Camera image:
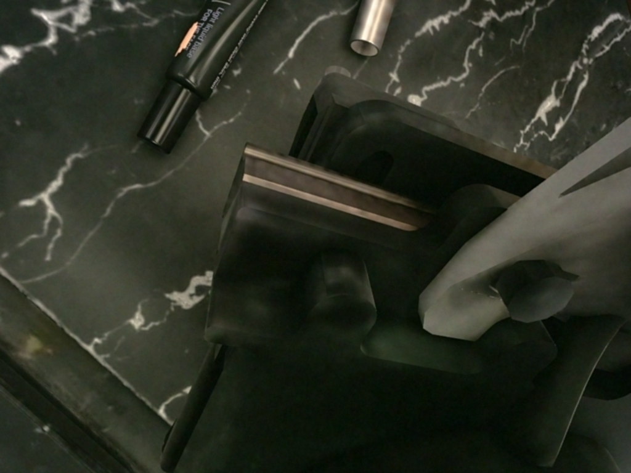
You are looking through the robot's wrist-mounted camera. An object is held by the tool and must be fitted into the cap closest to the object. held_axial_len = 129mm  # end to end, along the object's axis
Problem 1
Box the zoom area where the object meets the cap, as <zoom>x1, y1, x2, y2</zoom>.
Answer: <zoom>290, 0, 400, 110</zoom>
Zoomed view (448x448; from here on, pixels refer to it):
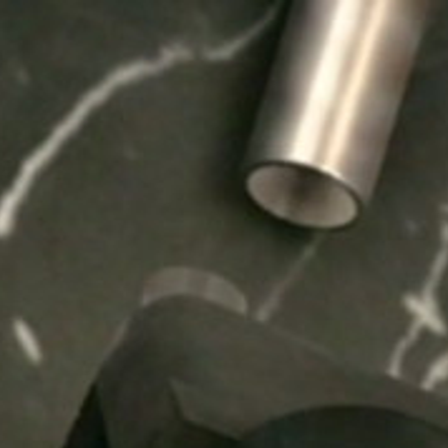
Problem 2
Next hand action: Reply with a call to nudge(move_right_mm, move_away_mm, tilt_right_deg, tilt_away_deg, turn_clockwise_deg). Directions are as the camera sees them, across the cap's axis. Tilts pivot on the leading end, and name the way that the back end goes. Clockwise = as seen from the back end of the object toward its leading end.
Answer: nudge(7.4, 7.3, -3, 6, 0)
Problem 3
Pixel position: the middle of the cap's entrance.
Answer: (301, 197)
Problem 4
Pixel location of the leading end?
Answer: (195, 295)
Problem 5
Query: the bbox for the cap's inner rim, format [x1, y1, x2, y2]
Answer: [247, 166, 355, 226]
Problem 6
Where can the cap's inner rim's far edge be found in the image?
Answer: (292, 221)
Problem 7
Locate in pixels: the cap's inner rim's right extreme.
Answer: (355, 214)
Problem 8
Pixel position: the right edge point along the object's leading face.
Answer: (245, 309)
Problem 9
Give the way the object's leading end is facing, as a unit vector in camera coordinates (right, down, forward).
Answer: [0.23, -0.96, 0.13]
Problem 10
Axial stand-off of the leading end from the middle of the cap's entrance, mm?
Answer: 16.5 mm
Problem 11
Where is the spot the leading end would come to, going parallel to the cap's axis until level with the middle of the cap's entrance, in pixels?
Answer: (243, 142)
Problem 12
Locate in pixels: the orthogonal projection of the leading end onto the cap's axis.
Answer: (256, 344)
